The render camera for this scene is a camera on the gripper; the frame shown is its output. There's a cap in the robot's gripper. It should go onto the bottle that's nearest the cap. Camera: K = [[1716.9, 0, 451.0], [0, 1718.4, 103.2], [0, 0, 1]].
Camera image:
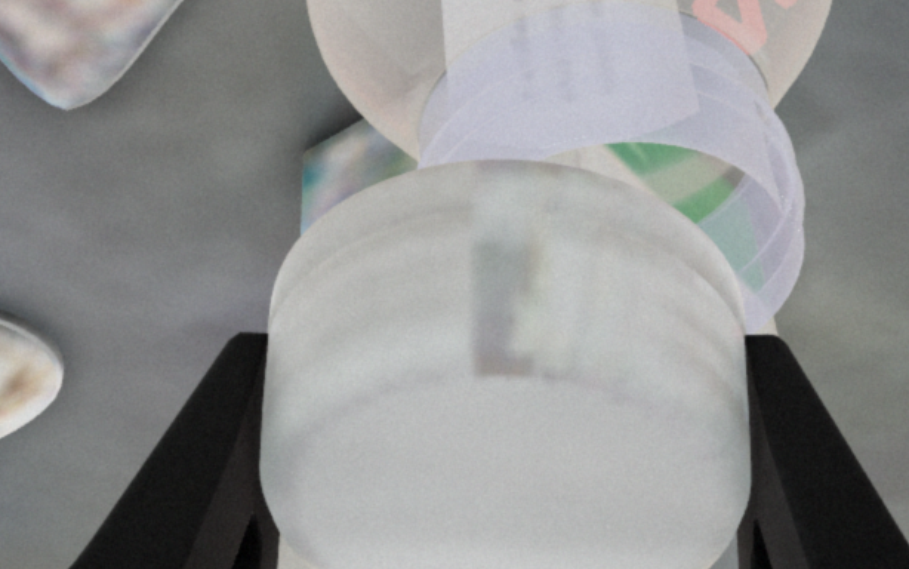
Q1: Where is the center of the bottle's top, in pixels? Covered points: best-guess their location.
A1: (615, 271)
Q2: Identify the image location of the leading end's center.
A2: (506, 319)
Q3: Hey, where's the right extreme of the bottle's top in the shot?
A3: (806, 250)
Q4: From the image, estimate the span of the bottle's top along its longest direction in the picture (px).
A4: 381
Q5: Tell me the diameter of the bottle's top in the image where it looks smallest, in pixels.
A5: 252
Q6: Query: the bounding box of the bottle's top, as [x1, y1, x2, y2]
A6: [424, 133, 805, 390]
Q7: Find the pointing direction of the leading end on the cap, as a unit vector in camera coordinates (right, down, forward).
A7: [0.04, -0.67, 0.74]
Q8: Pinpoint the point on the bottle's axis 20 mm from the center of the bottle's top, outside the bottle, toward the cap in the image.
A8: (642, 453)
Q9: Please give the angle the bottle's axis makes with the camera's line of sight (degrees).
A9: 49
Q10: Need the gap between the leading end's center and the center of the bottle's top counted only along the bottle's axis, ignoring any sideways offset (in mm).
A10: 5
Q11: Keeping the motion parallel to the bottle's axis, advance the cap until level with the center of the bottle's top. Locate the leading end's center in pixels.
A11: (503, 277)
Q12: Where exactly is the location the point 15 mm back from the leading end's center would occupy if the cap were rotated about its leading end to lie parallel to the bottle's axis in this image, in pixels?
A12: (518, 459)
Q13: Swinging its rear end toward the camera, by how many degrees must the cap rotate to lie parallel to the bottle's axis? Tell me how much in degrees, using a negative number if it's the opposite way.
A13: -1
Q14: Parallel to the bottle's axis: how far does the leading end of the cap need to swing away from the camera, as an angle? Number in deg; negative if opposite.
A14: -1
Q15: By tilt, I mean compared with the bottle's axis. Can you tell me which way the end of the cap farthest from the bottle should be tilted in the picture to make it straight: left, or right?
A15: Right
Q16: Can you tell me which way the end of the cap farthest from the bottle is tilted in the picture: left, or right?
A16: Left
